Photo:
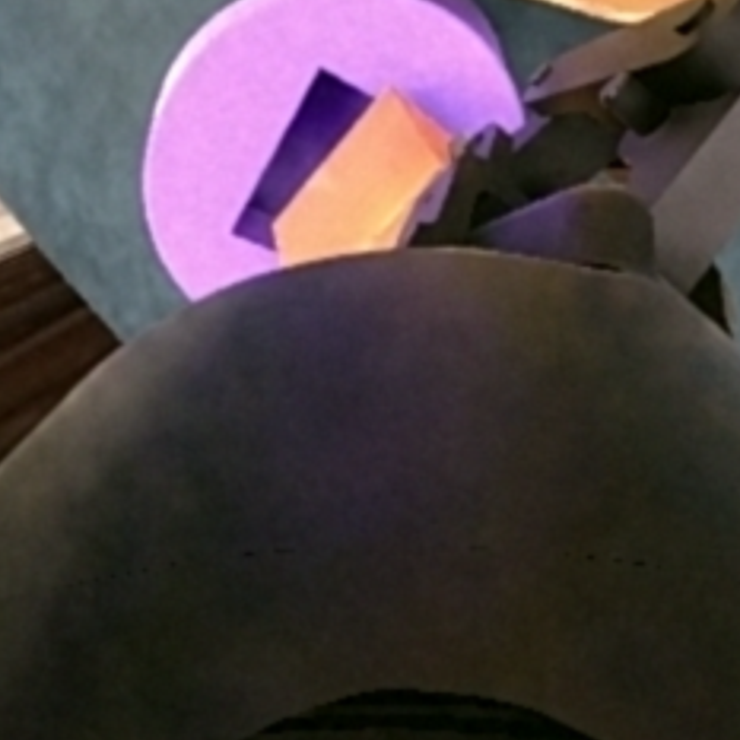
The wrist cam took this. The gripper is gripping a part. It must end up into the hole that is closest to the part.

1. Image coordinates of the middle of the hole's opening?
(350, 188)

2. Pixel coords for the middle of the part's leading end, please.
(391, 199)

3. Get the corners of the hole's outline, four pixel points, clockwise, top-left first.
(319, 65), (467, 146), (376, 292), (227, 233)

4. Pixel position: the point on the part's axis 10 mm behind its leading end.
(400, 215)

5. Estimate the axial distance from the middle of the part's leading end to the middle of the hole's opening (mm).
7.1

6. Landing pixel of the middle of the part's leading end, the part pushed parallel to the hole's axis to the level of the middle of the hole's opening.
(385, 191)

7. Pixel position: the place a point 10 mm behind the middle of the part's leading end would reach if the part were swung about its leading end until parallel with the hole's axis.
(400, 213)

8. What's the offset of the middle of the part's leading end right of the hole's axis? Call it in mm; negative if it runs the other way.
+11.1

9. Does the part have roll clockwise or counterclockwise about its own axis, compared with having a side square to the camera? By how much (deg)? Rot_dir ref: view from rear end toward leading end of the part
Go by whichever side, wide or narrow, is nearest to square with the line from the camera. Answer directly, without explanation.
22° counterclockwise

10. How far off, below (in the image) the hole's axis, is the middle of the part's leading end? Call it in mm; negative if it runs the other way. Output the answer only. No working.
+2.1

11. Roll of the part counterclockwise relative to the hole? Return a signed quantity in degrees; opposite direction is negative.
-9

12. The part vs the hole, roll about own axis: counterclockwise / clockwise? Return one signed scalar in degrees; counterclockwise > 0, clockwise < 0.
-9
